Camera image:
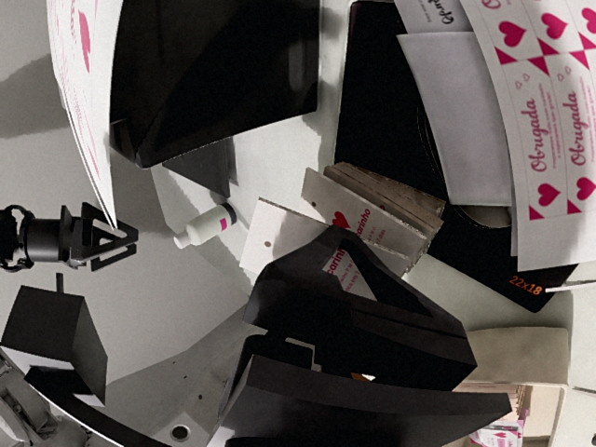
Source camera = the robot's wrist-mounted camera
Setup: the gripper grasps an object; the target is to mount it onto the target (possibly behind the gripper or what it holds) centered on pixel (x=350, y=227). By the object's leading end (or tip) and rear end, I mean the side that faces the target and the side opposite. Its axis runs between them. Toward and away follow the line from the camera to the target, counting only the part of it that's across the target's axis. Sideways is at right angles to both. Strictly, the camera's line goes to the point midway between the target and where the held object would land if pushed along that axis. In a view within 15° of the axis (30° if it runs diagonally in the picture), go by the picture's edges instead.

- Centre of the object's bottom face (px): (321, 261)
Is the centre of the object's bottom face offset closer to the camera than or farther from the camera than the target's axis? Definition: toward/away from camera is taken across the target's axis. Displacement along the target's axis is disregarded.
Closer
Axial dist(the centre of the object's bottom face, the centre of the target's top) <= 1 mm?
No
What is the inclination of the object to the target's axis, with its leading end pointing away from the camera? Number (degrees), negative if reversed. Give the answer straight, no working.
21.9
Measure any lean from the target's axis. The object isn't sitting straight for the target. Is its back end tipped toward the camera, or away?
Toward
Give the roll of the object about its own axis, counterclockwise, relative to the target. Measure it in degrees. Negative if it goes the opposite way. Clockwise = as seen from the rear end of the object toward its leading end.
-5.2
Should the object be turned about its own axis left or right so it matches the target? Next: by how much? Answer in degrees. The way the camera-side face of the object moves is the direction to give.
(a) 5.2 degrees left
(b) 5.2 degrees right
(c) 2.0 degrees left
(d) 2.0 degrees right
a
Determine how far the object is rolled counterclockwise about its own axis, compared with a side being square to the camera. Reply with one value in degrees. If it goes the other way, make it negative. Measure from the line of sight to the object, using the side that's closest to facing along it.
-12.9
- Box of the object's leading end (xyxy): [240, 196, 410, 312]
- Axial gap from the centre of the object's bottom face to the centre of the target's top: 39.0 mm
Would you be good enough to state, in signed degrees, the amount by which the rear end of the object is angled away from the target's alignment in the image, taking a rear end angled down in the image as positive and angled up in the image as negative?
+20.7°
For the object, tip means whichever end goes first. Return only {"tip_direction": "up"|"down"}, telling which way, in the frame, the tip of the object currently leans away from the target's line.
{"tip_direction": "up"}
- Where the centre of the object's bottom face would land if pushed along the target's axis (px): (355, 229)
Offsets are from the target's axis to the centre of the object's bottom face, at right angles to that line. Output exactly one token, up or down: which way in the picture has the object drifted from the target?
down
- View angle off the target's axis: 43.6 degrees
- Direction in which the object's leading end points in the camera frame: [0.19, -0.47, 0.86]
